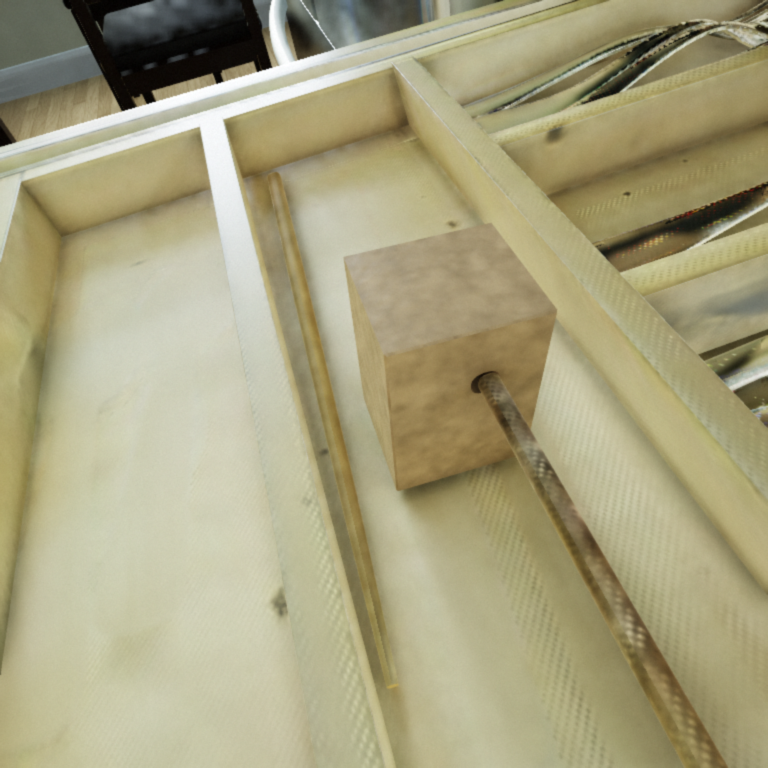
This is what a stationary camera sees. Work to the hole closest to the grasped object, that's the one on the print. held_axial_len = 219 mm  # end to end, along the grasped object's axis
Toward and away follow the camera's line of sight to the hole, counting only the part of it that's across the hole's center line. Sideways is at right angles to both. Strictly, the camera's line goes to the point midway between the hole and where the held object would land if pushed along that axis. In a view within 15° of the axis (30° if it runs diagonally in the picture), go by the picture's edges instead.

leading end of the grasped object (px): [487, 379]
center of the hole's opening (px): [485, 382]
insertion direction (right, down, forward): [-0.28, -0.72, 0.64]
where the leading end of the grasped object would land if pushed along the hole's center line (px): [484, 374]
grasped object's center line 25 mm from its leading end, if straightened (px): [536, 467]
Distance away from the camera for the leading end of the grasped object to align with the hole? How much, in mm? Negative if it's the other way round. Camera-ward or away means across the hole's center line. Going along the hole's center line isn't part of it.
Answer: 2.7
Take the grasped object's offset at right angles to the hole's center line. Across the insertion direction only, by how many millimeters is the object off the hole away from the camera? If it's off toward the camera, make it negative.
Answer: -2.7 mm
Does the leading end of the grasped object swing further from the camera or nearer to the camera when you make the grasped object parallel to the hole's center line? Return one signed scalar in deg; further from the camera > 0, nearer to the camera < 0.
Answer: -0.7
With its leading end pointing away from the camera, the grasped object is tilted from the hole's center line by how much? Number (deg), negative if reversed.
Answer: 0.7
